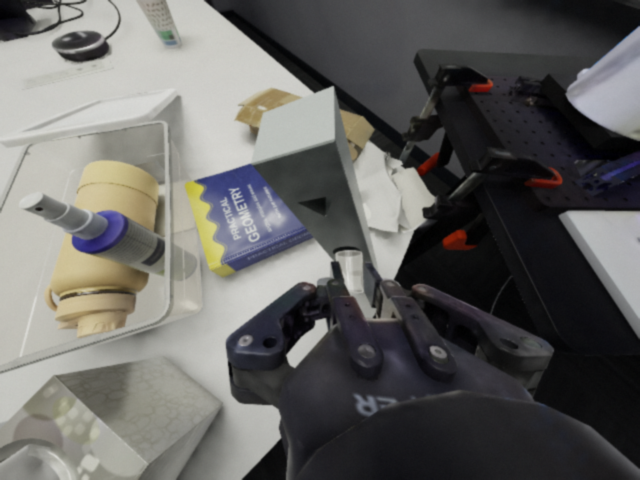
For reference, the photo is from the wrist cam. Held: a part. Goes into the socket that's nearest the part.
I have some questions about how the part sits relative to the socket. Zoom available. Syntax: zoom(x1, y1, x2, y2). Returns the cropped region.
zoom(310, 210, 410, 310)
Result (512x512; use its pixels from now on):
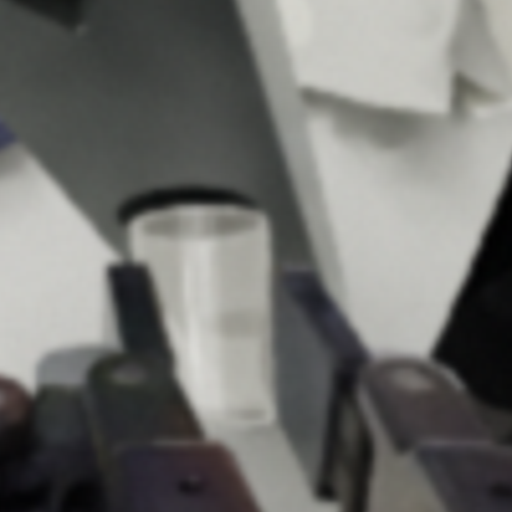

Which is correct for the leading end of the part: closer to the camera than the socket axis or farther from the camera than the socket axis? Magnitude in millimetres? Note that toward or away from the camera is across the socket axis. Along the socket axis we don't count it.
Hard to tell from this view: somewhere between 8 mm closer and 3 mm farther. I'd look again from closer, or from another side.

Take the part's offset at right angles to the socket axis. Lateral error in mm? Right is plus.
2 mm

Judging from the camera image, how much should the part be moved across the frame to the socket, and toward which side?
2 mm toward the left

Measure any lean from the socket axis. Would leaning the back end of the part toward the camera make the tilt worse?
No

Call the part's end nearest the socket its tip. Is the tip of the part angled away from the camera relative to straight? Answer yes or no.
no

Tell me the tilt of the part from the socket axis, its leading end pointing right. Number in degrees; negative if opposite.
0
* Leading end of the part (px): (198, 223)
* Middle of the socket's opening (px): (186, 214)
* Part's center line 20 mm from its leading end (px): (203, 336)
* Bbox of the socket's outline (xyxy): [116, 186, 258, 238]
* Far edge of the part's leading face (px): (199, 240)
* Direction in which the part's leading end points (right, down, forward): [0.01, -0.94, 0.33]
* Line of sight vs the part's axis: 75 deg
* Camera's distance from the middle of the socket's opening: 17.7 cm
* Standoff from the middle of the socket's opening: 2 mm
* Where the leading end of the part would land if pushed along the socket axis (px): (198, 213)
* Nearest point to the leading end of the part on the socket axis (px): (187, 224)
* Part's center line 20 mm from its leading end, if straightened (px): (203, 333)
